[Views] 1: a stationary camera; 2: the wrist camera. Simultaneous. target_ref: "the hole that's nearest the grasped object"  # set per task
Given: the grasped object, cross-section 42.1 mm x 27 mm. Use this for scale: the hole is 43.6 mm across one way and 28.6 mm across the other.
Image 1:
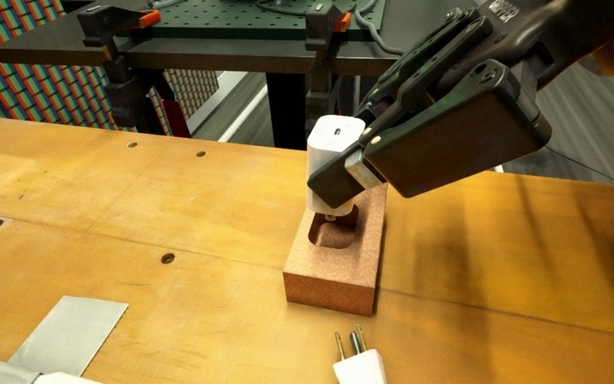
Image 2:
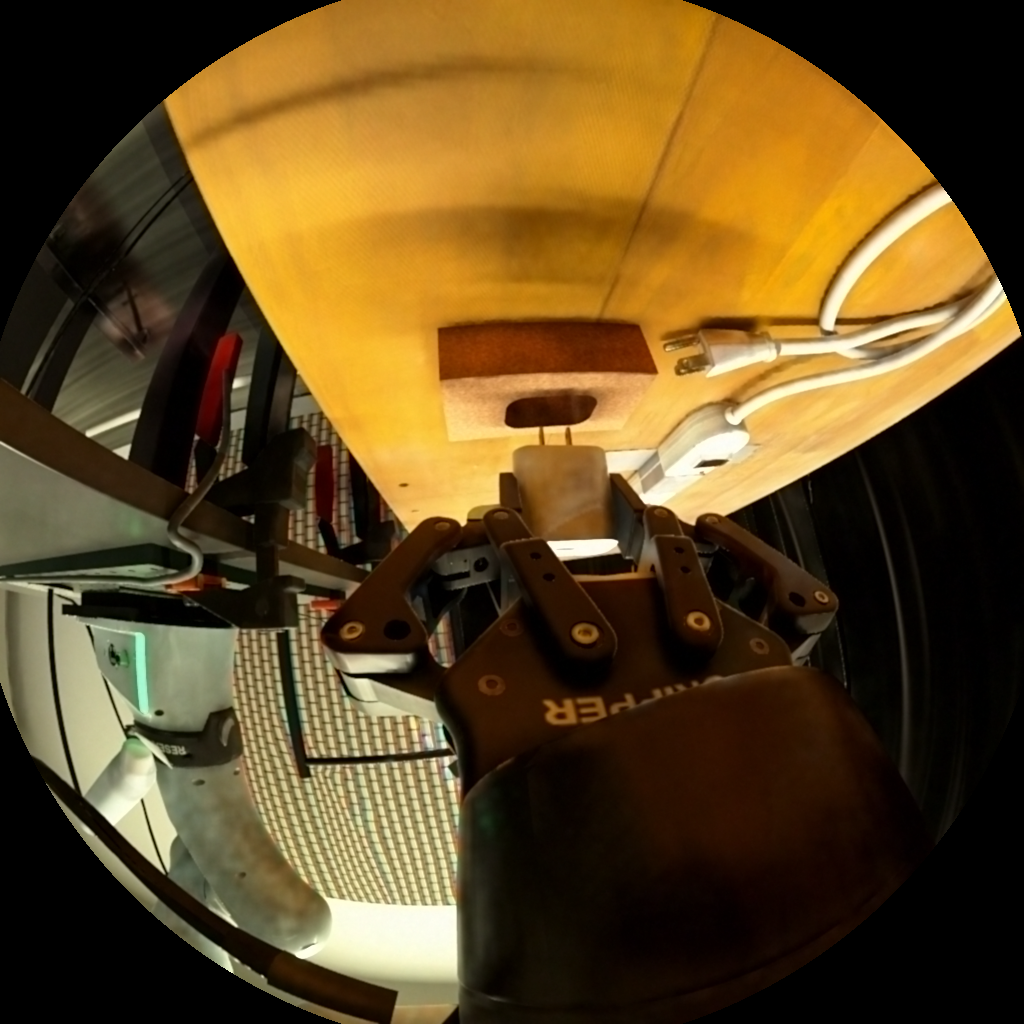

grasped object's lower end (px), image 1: (331, 213)
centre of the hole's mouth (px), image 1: (334, 222)
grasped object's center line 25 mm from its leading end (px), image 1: (334, 181)
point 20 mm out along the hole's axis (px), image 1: (334, 199)
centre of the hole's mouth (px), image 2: (550, 412)
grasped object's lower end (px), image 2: (554, 428)
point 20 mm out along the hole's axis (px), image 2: (558, 450)
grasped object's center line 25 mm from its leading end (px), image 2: (559, 476)
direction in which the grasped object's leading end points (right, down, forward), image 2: [-0.04, -0.95, 0.31]
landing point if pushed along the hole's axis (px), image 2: (551, 414)
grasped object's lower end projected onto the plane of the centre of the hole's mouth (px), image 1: (331, 222)
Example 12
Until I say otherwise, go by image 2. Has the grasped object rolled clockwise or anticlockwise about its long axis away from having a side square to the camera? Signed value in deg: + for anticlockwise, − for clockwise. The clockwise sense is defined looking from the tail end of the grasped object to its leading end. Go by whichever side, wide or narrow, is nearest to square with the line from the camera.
-13.3
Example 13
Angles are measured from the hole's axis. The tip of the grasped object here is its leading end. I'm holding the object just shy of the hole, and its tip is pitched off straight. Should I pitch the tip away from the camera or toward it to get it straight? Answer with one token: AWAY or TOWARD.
TOWARD
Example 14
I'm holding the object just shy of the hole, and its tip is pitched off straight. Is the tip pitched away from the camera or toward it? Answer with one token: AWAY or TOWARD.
AWAY
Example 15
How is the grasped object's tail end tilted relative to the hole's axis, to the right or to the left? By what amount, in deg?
4.3° left
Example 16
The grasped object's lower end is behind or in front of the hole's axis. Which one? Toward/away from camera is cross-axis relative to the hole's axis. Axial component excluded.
behind
